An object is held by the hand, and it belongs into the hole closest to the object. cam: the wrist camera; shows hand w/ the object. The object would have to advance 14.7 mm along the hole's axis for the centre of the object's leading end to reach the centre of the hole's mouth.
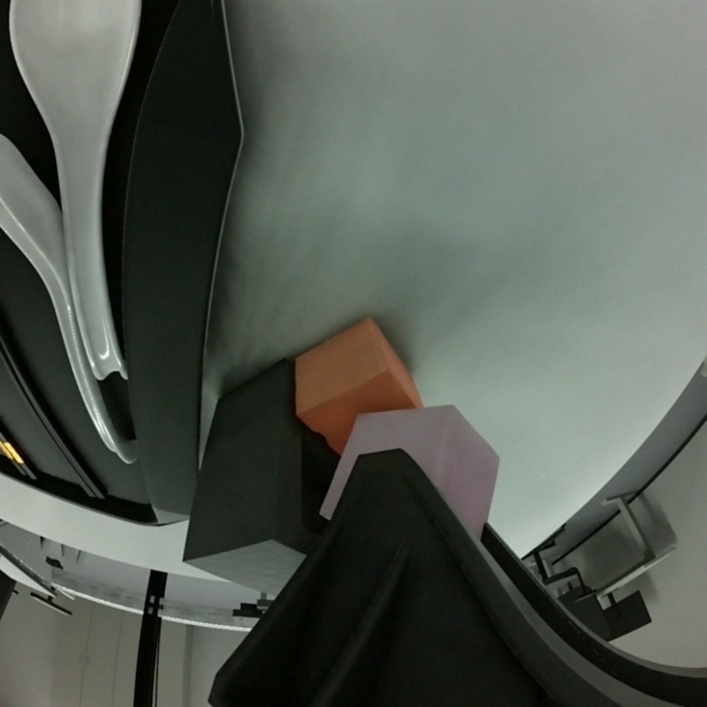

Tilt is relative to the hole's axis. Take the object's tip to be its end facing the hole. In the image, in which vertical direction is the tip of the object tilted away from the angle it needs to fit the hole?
Up

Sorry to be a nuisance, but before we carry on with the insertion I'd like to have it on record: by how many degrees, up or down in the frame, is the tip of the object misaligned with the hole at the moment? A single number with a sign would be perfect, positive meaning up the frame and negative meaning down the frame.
+21°

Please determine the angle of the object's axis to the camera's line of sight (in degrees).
48°

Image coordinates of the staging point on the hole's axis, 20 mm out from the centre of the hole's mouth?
[387, 476]

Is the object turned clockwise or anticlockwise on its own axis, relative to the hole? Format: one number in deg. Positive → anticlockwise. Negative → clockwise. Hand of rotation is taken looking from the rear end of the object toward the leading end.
1

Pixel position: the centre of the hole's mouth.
[335, 497]

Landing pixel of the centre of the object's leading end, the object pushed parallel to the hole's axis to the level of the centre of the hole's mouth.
[336, 499]

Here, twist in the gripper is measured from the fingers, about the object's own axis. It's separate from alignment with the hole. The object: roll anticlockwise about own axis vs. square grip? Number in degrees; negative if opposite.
0

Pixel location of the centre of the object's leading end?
[373, 484]

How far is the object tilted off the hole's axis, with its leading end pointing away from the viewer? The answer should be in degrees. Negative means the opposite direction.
26

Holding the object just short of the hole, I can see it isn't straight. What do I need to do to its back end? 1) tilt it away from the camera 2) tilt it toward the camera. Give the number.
1

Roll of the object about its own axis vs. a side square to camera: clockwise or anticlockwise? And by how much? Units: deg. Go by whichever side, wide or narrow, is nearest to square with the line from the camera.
Clockwise, 18°

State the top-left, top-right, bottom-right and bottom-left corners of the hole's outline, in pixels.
[301, 430], [358, 477], [369, 559], [301, 526]
